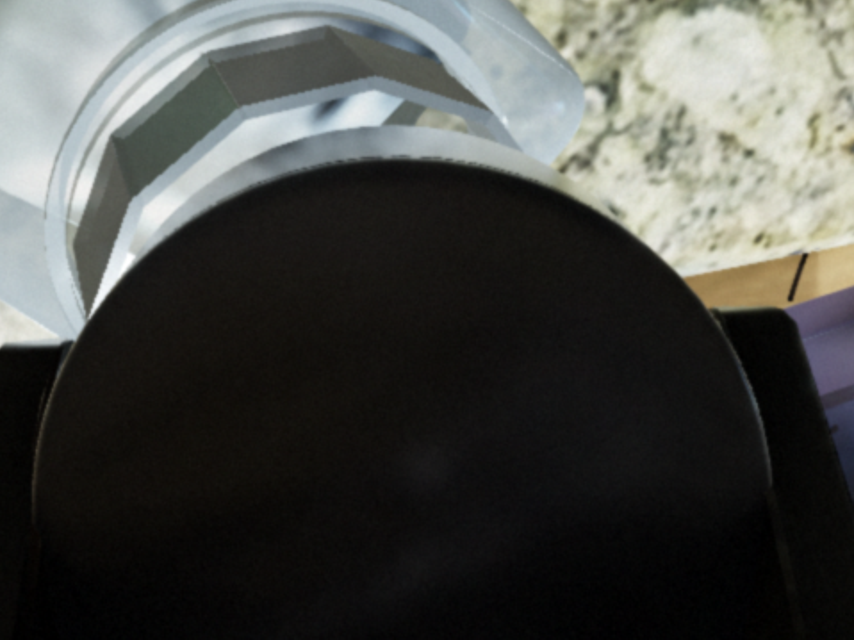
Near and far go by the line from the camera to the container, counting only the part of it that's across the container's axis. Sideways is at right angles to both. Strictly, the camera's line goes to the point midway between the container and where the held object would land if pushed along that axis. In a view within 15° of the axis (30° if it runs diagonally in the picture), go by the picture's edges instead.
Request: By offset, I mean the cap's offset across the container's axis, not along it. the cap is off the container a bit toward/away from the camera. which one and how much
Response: away, 4 mm
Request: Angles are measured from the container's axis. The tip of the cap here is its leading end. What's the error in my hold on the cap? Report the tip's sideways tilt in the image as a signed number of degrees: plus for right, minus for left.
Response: 9°
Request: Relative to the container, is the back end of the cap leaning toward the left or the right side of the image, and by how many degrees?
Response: Toward the left side, 9 degrees
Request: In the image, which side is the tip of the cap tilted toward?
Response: Right
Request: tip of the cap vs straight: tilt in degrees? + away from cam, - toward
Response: +22°
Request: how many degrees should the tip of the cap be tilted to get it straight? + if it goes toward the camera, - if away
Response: +22°
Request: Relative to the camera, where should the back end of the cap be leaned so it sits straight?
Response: Away from the camera
